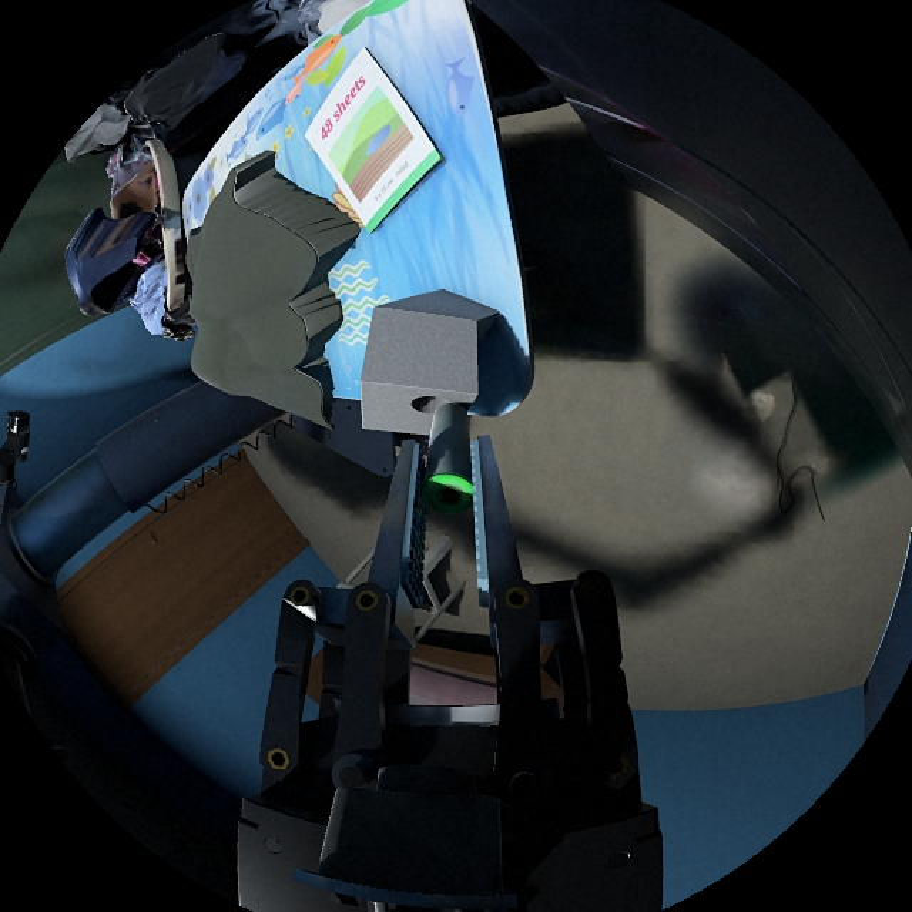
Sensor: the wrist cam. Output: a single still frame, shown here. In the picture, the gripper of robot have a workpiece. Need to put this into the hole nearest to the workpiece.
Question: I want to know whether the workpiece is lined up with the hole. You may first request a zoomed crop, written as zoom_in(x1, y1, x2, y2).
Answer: zoom_in(340, 360, 510, 530)
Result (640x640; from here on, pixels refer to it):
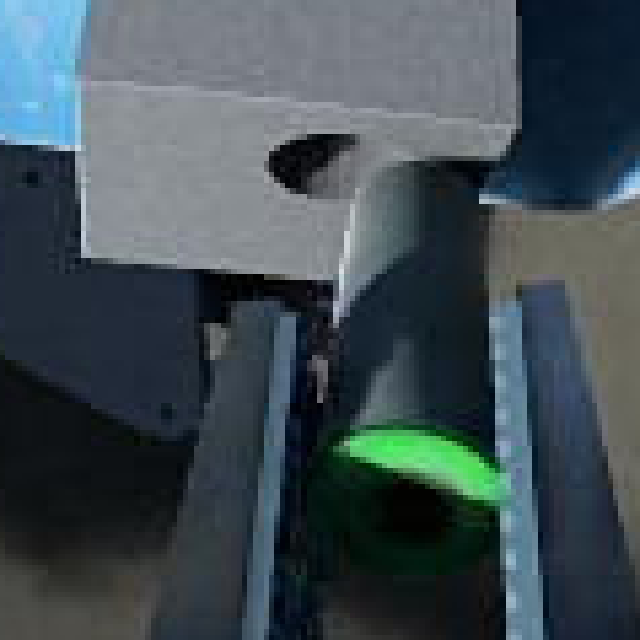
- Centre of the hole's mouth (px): (343, 169)
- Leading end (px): (417, 213)
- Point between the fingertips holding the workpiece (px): (408, 393)
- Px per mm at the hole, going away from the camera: 3.2
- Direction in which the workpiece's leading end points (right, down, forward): [0.01, -0.53, 0.85]
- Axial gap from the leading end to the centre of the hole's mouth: 6.6 mm
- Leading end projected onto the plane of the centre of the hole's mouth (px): (418, 172)

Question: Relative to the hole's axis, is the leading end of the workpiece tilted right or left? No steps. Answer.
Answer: Right

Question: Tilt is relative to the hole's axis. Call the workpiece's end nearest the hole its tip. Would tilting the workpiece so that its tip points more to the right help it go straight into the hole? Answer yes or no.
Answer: no

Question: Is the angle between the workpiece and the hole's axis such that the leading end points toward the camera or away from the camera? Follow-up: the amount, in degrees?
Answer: 38.6° away
